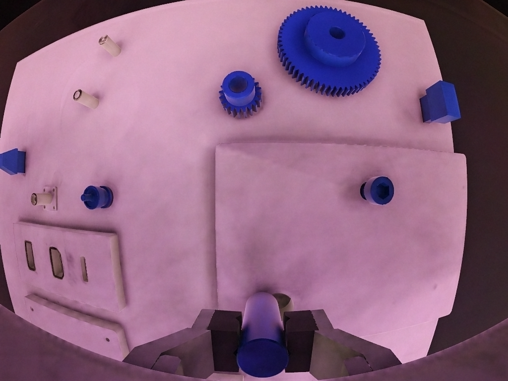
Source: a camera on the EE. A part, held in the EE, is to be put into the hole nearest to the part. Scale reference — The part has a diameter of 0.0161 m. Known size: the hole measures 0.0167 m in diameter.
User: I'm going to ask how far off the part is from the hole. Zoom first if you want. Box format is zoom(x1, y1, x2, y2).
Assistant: zoom(200, 231, 350, 381)
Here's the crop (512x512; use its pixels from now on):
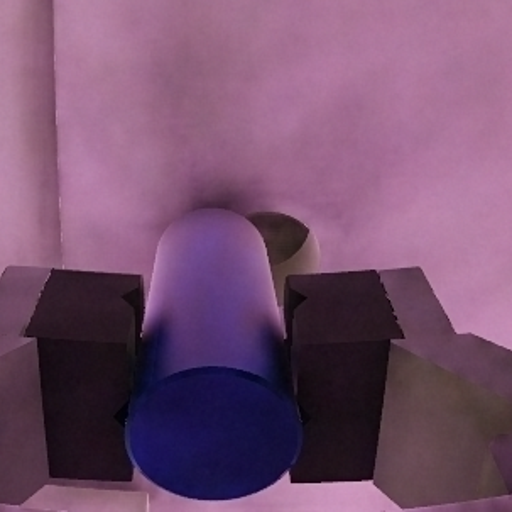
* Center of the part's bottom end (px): [211, 257]
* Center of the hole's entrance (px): [264, 262]
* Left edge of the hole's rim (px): [206, 265]
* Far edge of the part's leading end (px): [214, 306]
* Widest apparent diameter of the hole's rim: 114 px
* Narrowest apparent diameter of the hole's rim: 96 px
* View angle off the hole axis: 28°
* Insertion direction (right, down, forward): [0.04, 0.00, 1.00]
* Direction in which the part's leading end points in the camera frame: [0.03, 0.12, 0.99]
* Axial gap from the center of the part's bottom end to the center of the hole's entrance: 0.001 m

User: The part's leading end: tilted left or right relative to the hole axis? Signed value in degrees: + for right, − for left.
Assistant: -1

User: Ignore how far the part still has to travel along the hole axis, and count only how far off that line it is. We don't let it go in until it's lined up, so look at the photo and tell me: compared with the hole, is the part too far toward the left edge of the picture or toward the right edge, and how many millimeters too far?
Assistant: Toward the left edge, 8 mm

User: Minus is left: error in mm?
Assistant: -8 mm

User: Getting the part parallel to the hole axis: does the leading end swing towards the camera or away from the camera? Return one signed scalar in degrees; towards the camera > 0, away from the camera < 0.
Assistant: 7

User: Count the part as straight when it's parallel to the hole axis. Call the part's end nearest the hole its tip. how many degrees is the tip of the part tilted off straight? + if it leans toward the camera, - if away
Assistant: -7°

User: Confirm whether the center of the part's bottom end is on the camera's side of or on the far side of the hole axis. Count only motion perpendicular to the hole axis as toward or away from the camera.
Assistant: Camera's side
